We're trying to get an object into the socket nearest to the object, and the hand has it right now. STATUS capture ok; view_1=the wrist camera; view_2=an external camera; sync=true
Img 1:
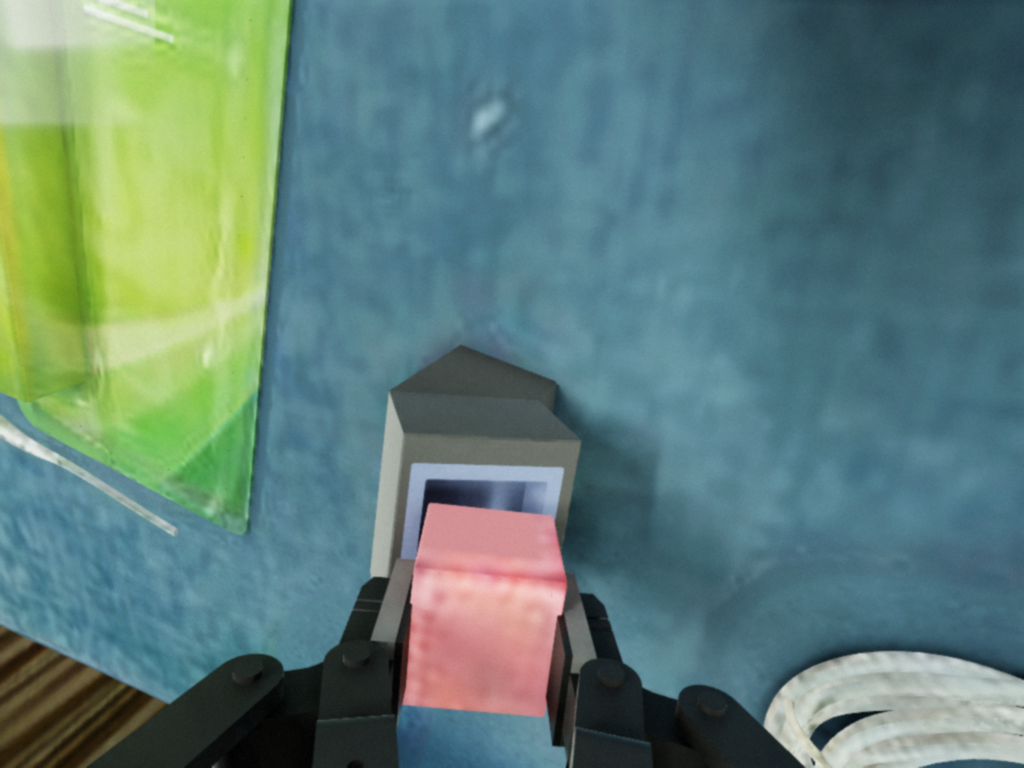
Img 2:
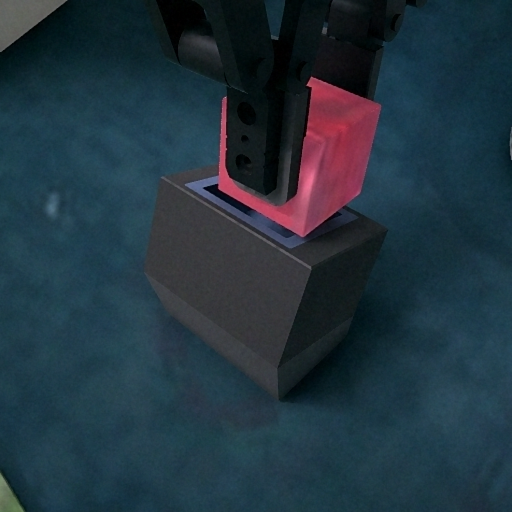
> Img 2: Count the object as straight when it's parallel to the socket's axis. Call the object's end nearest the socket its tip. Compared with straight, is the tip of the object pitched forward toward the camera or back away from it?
The tip is pitched back away from the camera.
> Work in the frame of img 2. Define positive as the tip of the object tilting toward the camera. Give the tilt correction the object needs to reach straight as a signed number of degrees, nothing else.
13
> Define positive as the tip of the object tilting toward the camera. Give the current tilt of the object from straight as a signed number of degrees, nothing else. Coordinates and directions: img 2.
-13
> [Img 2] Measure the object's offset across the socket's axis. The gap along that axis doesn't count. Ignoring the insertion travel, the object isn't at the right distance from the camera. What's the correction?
Move it farther from the camera.
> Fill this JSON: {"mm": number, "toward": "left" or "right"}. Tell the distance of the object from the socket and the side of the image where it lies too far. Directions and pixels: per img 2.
{"mm": 4.4, "toward": "right"}
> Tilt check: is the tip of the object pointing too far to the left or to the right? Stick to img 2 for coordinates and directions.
right
